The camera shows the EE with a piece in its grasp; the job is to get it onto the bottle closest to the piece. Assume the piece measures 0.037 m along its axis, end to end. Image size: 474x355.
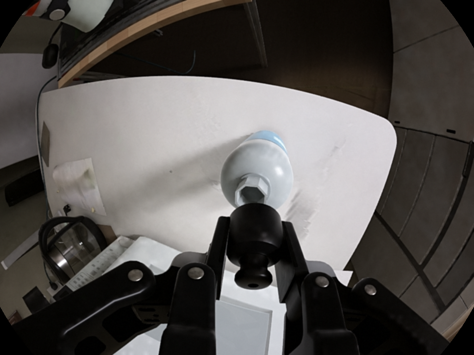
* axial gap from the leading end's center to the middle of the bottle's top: 27 mm
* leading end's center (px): x=254, y=221
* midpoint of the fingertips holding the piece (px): x=253, y=233

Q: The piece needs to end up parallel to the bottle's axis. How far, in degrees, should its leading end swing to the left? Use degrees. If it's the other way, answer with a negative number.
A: -9

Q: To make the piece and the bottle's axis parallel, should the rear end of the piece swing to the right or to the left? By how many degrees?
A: left, 9°

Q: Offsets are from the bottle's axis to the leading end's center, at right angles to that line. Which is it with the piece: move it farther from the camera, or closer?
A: Move it farther from the camera, 1 mm.

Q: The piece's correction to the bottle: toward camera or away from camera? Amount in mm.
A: Away from camera, 1 mm.
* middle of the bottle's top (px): x=250, y=199
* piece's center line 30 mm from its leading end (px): x=253, y=271
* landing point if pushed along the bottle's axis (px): x=259, y=199

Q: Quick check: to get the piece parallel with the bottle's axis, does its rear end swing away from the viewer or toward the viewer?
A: toward

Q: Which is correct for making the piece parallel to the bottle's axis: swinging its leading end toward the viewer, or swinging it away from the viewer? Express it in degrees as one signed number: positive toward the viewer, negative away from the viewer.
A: -13
